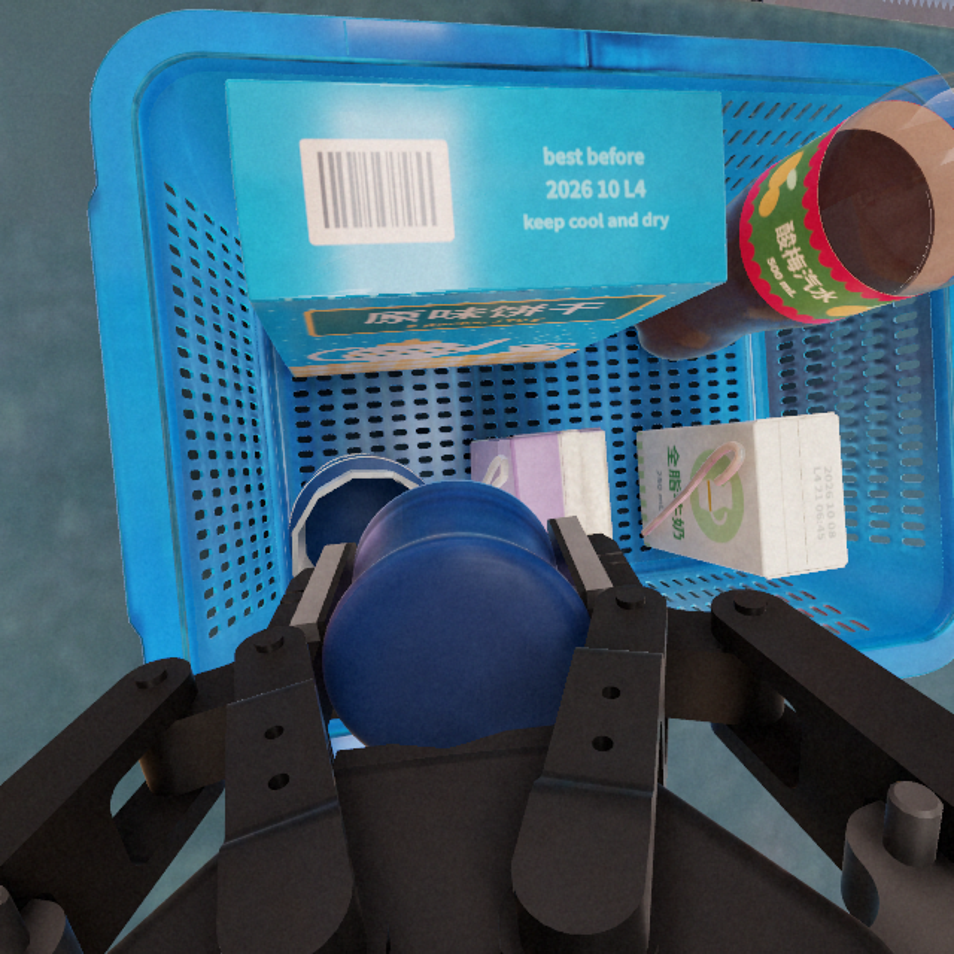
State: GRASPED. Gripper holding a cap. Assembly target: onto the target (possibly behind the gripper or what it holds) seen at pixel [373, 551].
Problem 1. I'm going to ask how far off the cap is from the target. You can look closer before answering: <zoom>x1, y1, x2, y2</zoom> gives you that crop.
<zoom>200, 310, 730, 840</zoom>
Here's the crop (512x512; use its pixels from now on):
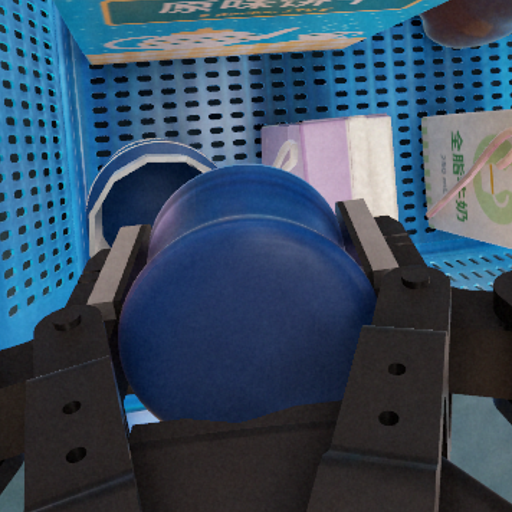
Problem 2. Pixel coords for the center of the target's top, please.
[168, 233]
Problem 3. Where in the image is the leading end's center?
[246, 255]
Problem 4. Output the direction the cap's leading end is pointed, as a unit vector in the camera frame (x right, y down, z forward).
[-0.06, -0.32, 0.95]
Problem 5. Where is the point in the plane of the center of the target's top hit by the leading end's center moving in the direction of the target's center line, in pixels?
[236, 245]
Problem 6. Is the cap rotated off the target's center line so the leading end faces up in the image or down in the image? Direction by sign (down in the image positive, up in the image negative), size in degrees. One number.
-17.1
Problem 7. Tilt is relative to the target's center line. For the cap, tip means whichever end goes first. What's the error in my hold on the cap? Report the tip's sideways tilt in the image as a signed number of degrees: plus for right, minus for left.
7.9°
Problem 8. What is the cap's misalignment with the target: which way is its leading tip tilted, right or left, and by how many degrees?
Right, 7.9 degrees
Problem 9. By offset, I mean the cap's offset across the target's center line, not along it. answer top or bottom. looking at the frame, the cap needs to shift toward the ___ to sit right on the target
top
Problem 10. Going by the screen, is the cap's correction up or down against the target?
The correction is up on the screen.
